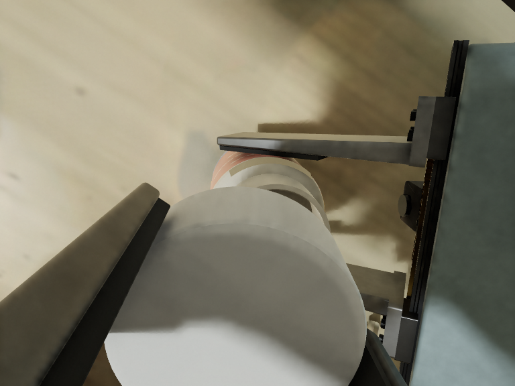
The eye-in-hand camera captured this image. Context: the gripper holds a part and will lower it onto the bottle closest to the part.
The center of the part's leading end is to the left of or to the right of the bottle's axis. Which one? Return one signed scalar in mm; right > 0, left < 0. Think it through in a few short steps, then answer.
Leading end at x=238, y=287, bottle at x=274, y=240
Gap along the axis ≈ 55.5 mm
Pushed straight on, it lands at x=233, y=215
Its miss has a component of 34.4 px left
Scale that way ≈ 2.54 px/mm
Offset = 34.4 / 2.54 = 13.5 mm
Answer: -13.5
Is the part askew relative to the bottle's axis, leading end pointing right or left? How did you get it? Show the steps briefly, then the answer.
Leading end at x=238, y=287
10 mm back along its center line: x=237, y=313
If it were straight, that would be at x=240, y=310
The difference has a component of 3.7 px left
At about 4.54 px/mm, that's 3.7 / 4.54 = 0.8 mm
Its tail end leans asin(0.8 / 10) = 5° that way, so its leading end points right
Answer: right
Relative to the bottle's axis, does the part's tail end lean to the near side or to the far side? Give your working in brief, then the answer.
Leading end at x=238, y=287
10 mm back along its center line: x=237, y=313
If it were straight, that would be at x=240, y=310
The difference has a component of 1.9 px to the far side
At about 3.98 px/mm, that's 1.9 / 3.98 = 0.5 mm
Its tail end leans asin(0.5 / 10) = 3° that way, so its leading end points to the near side
Answer: far side
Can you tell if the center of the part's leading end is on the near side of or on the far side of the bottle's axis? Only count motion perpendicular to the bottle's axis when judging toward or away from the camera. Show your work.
Leading end at x=238, y=287, bottle at x=274, y=240
Gap along the axis ≈ 55.5 mm
Pushed straight on, it lands at x=233, y=215
Its miss has a component of 33.4 px to the near side
Scale that way ≈ 2.37 px/mm
Offset = 33.4 / 2.37 = 14.1 mm
Answer: near side
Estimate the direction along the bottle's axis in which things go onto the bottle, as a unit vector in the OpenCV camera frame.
[-0.09, -0.26, 0.96]
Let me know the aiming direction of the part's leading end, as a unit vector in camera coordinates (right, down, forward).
[-0.02, -0.32, 0.95]
